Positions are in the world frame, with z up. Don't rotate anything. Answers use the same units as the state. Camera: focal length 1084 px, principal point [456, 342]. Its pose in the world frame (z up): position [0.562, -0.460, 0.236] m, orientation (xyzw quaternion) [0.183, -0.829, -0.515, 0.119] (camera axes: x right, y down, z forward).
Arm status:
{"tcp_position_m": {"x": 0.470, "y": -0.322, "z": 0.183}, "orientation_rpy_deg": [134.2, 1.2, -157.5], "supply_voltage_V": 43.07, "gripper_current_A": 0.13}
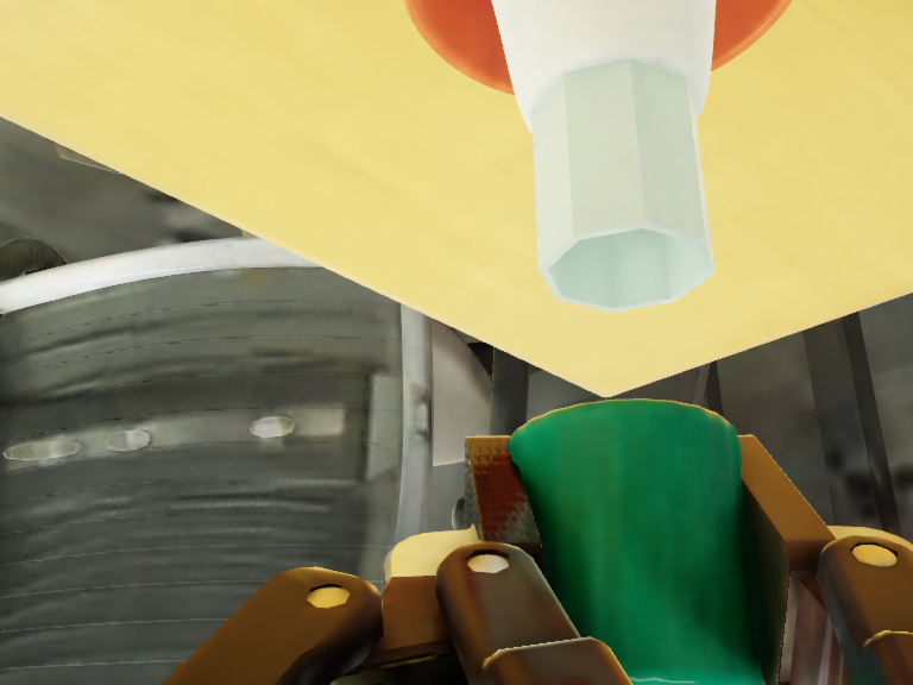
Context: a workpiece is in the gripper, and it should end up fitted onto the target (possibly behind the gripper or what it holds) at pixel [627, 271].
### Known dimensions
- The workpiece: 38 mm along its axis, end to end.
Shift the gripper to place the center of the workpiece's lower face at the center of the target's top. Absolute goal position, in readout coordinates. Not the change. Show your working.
Now at {"x": 0.470, "y": -0.322, "z": 0.183}
Move by {"x": -0.004, "y": 0.000, "z": -0.030}
x: 0.470 - 0.004 = 0.466
y: -0.322 + 0.000 = -0.322
z: 0.183 - 0.030 = 0.153
Final answer: {"x": 0.466, "y": -0.322, "z": 0.153}
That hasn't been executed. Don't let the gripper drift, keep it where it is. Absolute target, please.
{"x": 0.470, "y": -0.322, "z": 0.183}
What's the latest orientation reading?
[134.2, 1.2, -157.5]
